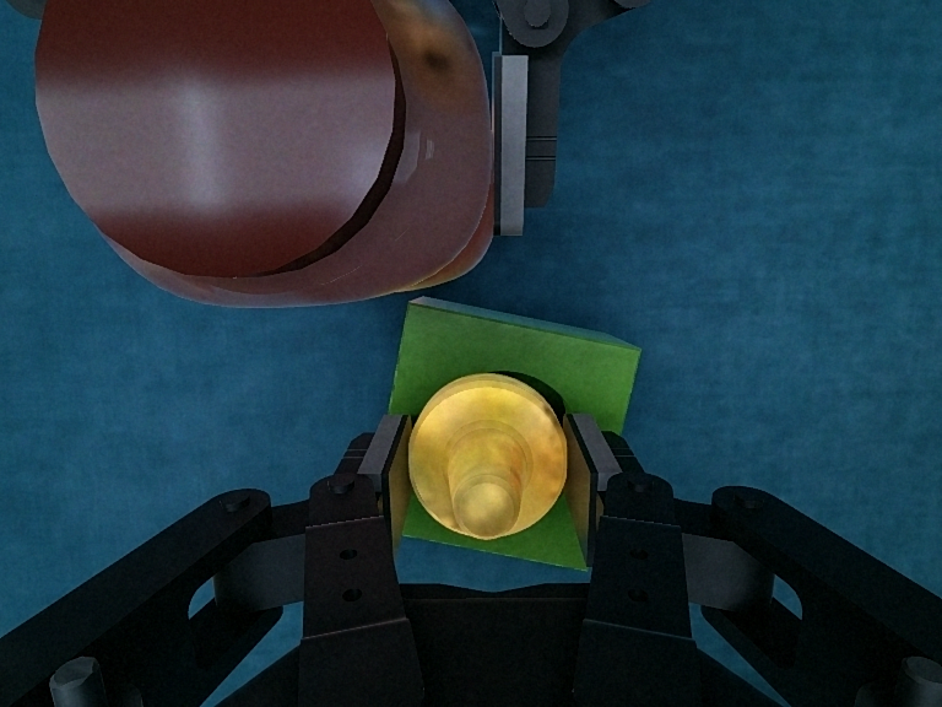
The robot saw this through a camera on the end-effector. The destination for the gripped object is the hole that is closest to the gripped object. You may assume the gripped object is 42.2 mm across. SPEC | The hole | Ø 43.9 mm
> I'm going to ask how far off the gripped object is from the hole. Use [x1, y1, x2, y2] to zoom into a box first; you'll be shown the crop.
[300, 210, 630, 540]
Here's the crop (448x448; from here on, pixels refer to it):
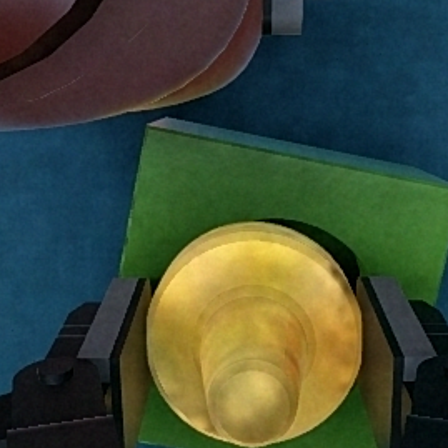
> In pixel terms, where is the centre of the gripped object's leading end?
[253, 321]
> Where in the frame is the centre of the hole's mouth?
[275, 323]
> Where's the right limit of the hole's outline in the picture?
[380, 311]
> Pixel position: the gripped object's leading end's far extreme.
[264, 420]
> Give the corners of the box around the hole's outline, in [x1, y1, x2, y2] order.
[171, 218, 380, 423]
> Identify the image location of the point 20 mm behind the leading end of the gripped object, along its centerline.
[253, 348]
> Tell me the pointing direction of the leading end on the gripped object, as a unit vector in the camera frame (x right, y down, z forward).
[0.03, -0.08, 1.00]
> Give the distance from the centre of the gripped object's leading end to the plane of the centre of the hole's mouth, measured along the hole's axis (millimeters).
1.5
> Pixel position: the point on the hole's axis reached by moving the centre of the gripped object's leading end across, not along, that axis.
[275, 325]
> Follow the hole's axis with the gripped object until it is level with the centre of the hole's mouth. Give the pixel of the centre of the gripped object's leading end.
[253, 319]
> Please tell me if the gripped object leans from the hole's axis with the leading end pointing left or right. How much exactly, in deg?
1 degree right
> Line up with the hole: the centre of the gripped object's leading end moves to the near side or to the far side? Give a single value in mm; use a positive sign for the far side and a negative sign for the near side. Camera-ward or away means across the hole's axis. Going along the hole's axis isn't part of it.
1.2
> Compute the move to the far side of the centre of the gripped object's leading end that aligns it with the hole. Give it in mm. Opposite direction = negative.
1.2
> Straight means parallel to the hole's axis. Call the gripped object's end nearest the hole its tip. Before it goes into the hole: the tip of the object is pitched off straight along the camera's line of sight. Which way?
Away from the lens
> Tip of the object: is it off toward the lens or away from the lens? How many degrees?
Away from the lens, 3°
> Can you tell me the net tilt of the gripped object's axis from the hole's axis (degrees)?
3
